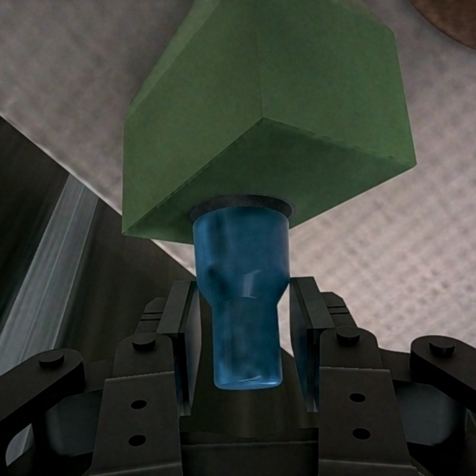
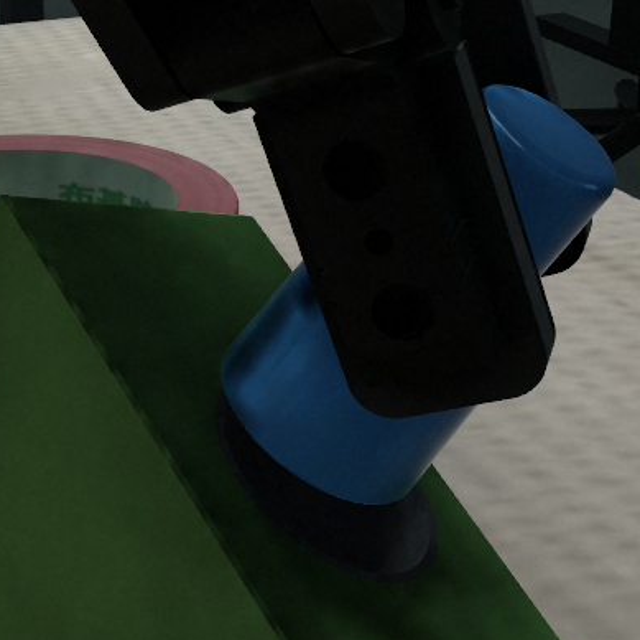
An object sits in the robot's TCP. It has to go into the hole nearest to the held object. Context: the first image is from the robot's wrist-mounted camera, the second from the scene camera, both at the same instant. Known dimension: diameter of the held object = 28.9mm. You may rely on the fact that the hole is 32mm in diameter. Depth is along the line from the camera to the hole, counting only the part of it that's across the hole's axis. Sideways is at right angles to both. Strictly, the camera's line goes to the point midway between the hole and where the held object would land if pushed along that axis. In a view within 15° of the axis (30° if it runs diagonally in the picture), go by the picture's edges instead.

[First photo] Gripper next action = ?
Swing the object's back end 2.4° further from the camera, pivoting on its leading end. Shift the object 6 mm further from the camera. Then guide it straight in.
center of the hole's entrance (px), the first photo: (241, 214)
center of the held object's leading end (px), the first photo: (240, 225)
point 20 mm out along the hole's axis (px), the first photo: (244, 276)
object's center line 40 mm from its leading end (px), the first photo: (247, 359)
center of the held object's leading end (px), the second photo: (317, 418)
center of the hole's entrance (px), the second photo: (328, 473)
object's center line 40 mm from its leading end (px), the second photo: (512, 181)
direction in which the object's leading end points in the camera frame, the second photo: [-0.45, 0.68, 0.58]
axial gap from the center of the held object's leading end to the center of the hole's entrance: 6 mm
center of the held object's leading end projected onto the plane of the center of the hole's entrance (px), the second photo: (292, 447)
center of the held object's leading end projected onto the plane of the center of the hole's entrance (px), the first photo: (239, 208)
